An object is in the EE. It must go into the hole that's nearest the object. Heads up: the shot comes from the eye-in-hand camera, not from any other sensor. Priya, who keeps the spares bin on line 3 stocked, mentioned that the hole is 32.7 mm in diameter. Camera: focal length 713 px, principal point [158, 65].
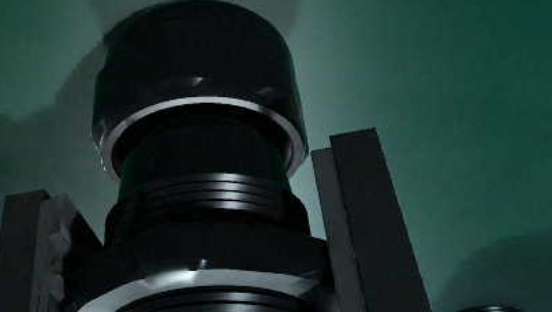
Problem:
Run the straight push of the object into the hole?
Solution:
Not yet. Shift the object 8 mm to the far side. Then slide it straight in.
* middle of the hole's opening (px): [202, 159]
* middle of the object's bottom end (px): [201, 149]
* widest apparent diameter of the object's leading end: 129 px
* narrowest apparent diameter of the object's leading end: 73 px
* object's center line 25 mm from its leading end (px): [209, 287]
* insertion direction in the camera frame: [0.00, -0.75, 0.66]
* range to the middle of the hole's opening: 13.4 cm
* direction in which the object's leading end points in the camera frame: [-0.01, -0.75, 0.66]
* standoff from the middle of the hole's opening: 4 mm
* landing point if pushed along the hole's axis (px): [200, 132]
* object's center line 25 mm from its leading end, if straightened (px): [208, 287]
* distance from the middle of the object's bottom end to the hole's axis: 8 mm
